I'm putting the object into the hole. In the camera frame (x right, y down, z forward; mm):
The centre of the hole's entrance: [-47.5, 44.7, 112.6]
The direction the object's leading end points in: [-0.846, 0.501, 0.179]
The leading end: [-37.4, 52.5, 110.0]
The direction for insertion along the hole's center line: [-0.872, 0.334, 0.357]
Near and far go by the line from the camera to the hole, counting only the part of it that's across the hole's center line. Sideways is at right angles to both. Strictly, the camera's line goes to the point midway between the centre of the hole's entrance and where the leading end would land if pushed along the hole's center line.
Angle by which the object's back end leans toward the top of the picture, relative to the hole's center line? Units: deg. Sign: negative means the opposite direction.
+13
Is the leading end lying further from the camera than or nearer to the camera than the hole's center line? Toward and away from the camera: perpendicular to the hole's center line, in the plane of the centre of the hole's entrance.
Further
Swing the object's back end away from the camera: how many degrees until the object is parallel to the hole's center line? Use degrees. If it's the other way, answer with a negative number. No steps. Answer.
-7
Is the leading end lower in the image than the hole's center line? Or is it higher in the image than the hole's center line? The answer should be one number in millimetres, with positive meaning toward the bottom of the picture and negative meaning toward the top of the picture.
+10
